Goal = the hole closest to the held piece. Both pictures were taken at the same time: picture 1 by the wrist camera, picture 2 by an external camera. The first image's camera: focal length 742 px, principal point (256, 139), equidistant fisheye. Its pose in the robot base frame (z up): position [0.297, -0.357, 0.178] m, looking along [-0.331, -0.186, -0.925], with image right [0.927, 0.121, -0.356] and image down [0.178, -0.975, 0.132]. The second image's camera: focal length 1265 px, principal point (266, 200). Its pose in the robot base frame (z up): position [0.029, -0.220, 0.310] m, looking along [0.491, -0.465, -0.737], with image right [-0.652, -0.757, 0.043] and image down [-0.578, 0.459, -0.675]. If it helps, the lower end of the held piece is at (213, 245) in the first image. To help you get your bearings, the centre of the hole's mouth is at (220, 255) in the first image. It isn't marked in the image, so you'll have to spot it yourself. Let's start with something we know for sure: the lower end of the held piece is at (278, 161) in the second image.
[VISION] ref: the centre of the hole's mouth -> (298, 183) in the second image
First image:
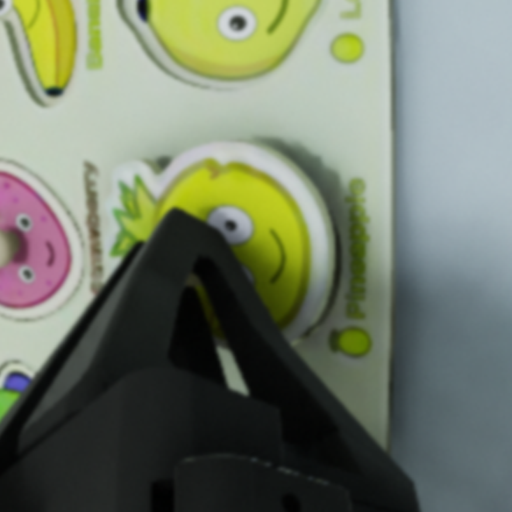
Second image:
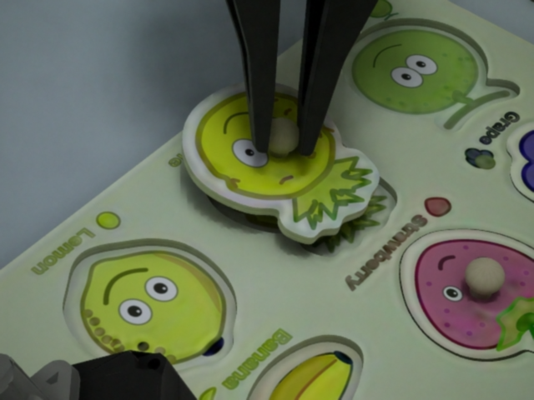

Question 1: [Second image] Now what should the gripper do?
Swing the held piece's back end 6° left and 6° farther from the camera, pivoting on its leading end. Shift the held piece 7 mm right and 3 mm farther from the camera. Then push it straight in.
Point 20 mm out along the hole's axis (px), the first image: (187, 277)
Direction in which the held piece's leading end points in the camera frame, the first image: [0.49, -0.10, 0.87]
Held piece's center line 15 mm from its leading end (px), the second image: (285, 132)
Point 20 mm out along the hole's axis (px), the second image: (301, 141)
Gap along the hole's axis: 13 mm
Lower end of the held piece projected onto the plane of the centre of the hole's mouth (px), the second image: (276, 188)
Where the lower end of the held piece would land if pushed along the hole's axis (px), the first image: (233, 232)
